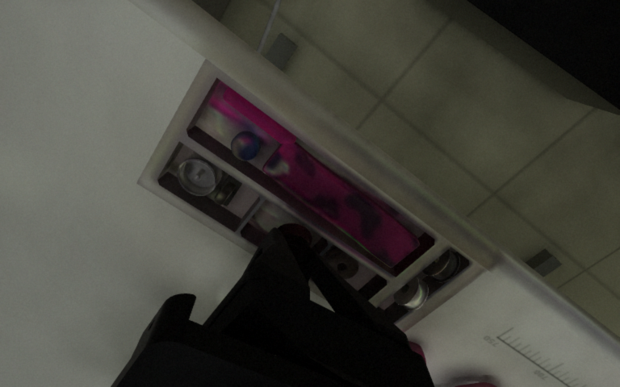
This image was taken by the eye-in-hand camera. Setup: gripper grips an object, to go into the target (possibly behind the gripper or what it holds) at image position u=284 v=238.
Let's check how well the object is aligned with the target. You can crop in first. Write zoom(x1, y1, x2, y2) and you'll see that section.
zoom(180, 120, 400, 340)
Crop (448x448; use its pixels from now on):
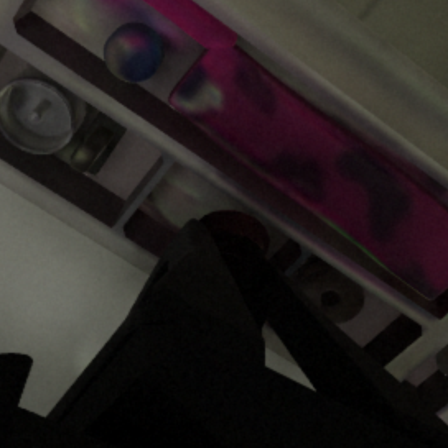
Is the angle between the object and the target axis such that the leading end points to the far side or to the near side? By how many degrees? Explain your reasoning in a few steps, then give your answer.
Leading end at x=231, y=238
10 mm back along its center line: x=226, y=265
If it were straight, that would be at x=227, y=260
The difference has a component of 5.9 px to the far side
At about 3.17 px/mm, that's 5.9 / 3.17 = 1.9 mm
Its tail end leans asin(1.9 / 10) = 11° that way, so its leading end points to the near side
Final answer: 11° to the near side
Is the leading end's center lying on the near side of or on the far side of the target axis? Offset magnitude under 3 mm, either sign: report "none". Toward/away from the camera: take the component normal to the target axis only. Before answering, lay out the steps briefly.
Leading end at x=231, y=238, target at x=212, y=240
Gap along the axis ≈ 5.3 mm
Pushed straight in, it lands at x=233, y=227
Its miss has a component of 17.7 px to the near side
Scale that way ≈ 3.0 px/mm
Offset = 17.7 / 3.0 = 5.9 mm
Final answer: near side
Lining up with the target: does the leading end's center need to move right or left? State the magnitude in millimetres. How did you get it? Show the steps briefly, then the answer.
Leading end at x=231, y=238, target at x=212, y=240
Gap along the axis ≈ 5.3 mm
Pushed straight in, it lands at x=233, y=227
Its miss has a component of 17.8 px right
Scale that way ≈ 3.64 px/mm
Offset = 17.8 / 3.64 = 4.9 mm
Final answer: 4.9 mm left
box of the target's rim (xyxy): [117, 160, 307, 312]
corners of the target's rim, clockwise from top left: x=175, y=160, x=307, y=249, x=245, y=312, x=117, y=232
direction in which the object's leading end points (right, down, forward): [0.09, -0.61, 0.79]
